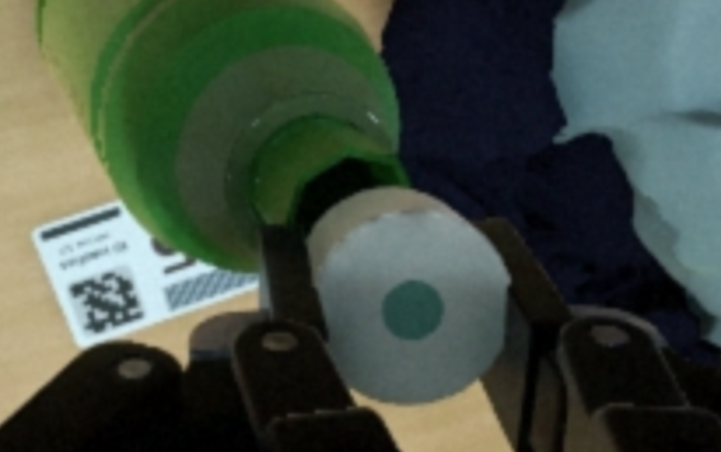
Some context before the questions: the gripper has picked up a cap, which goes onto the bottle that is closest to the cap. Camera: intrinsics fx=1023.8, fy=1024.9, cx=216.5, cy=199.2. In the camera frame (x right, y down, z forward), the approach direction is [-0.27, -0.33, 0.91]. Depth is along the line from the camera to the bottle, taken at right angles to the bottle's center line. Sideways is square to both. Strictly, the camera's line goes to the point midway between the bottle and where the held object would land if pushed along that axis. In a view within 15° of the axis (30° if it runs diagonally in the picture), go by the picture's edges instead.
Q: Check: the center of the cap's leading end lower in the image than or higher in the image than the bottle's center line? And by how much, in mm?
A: 3.2 mm lower

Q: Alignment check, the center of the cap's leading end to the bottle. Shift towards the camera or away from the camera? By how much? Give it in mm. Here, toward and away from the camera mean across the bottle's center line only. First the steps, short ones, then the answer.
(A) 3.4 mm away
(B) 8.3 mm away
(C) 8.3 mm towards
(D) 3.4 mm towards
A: Leading end at [387, 275], bottle at [351, 216]
Gap along the axis ≈ 7.1 mm
Pushed straight on, it lands at [369, 258]
Its miss has a component of 42.0 px away from the camera
Scale that way ≈ 5.03 px/mm
Offset = 42.0 / 5.03 = 8.3 mm
So: C

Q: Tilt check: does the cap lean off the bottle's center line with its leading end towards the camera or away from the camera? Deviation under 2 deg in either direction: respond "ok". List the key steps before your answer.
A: If it were straight, the cap would be seen about 34° from end-on
It's seen about 18° from end-on
Its rear end leans 34 - 18 = 16° towards the camera, so its leading end points away from the camera
So: away

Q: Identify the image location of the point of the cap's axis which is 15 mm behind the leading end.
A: [405, 300]

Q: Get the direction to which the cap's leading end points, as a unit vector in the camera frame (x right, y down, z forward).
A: [-0.02, -0.18, 0.98]

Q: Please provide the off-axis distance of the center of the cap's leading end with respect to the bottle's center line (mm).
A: 8.9
